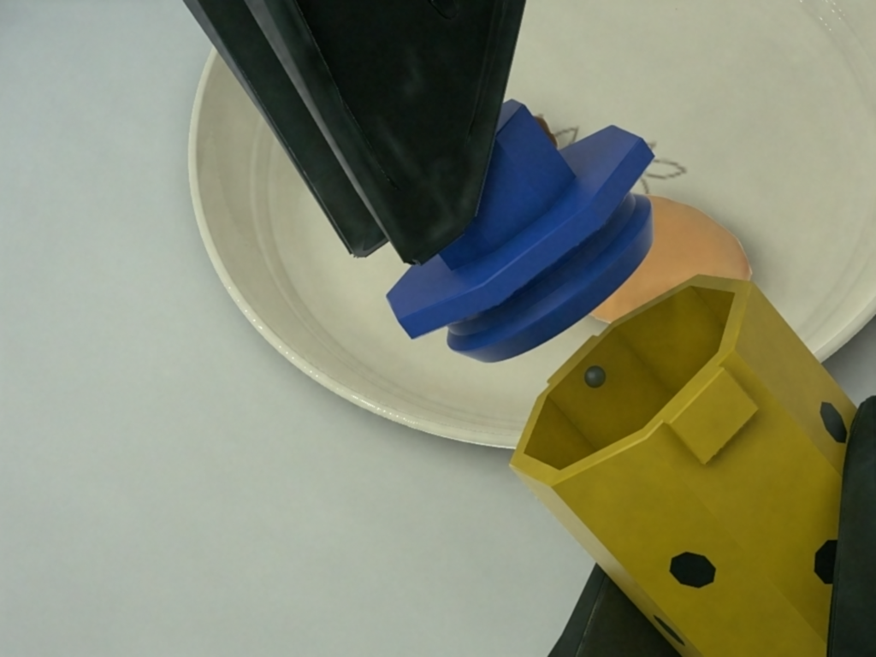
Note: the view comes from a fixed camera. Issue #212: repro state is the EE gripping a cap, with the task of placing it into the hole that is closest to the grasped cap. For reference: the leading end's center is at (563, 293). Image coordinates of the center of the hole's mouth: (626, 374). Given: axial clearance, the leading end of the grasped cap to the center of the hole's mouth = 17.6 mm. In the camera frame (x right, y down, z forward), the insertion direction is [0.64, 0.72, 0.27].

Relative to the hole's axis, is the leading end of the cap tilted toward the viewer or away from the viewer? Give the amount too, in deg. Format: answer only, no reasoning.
toward, 1.3°
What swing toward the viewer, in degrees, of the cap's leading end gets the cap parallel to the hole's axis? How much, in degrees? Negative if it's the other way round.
-1.3
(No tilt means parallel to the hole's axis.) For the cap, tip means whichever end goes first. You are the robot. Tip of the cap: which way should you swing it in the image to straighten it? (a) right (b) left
a
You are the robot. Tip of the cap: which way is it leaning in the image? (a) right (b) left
b
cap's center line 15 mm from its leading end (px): (508, 218)
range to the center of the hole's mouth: 27.9 cm
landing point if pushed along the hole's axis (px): (631, 372)
